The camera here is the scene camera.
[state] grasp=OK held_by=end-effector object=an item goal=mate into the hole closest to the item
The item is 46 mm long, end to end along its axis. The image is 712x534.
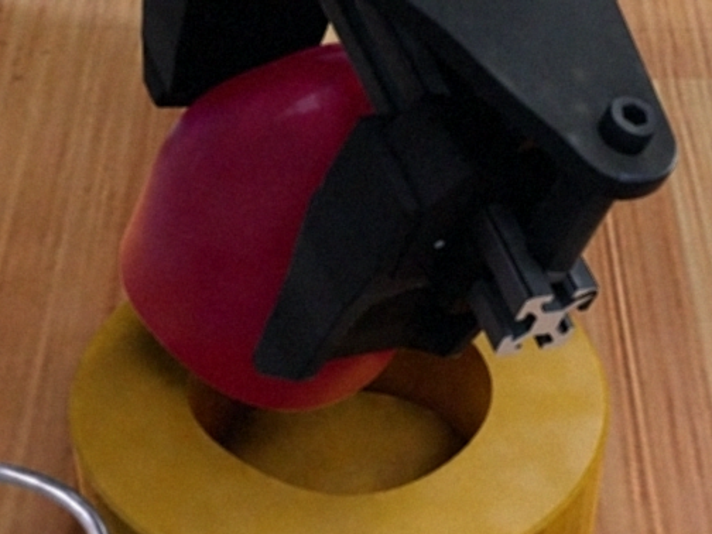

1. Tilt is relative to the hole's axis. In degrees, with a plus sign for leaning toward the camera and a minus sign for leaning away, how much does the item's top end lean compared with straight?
+12°

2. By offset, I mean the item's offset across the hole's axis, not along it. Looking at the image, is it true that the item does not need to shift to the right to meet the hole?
No

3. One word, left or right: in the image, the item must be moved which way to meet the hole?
right

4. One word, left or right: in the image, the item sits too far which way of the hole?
left

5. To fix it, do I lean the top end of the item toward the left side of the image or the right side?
Left side

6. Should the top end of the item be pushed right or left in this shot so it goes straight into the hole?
Left.

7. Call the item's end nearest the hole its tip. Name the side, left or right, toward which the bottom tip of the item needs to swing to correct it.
right

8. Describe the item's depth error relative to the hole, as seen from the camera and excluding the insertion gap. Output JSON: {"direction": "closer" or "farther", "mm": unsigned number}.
{"direction": "farther", "mm": 13.0}

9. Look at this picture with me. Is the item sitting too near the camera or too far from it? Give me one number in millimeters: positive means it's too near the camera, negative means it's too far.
-13.0 mm
